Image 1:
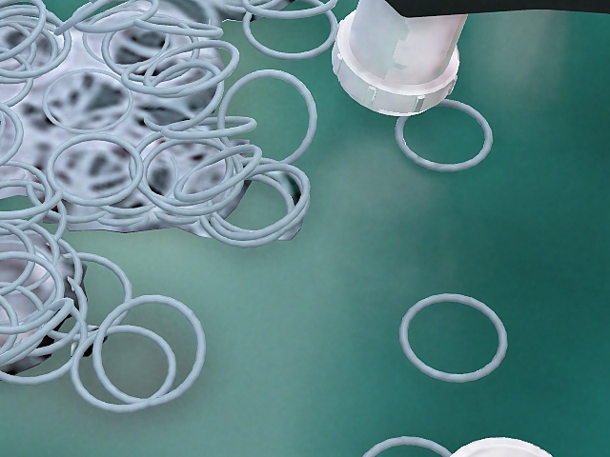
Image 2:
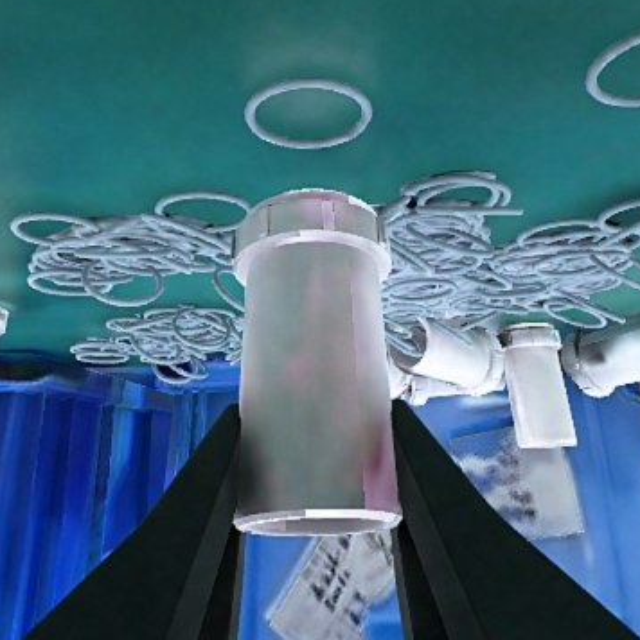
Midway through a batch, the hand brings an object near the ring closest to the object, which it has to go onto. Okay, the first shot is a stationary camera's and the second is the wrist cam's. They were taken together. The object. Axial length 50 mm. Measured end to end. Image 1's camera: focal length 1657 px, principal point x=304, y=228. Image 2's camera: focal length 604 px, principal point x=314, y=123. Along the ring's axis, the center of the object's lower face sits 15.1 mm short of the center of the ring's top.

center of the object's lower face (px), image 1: x=388, y=76
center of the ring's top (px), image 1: x=444, y=132
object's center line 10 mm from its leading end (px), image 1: x=398, y=47
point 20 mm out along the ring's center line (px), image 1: x=453, y=74
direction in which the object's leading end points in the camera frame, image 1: [-0.20, 0.61, 0.77]
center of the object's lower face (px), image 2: x=311, y=223
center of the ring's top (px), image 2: x=308, y=119
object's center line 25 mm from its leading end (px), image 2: x=314, y=350
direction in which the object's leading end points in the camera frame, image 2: [-0.02, -0.77, 0.64]
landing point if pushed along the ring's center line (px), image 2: x=309, y=156
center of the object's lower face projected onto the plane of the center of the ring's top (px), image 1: x=383, y=119
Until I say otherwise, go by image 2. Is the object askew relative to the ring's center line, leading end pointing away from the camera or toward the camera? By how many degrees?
away, 9 deg
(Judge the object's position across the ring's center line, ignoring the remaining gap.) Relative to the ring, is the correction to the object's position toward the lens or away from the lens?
Toward the lens
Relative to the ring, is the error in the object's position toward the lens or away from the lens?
Away from the lens
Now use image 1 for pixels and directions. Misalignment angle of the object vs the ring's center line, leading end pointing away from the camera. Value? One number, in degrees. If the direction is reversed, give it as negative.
1
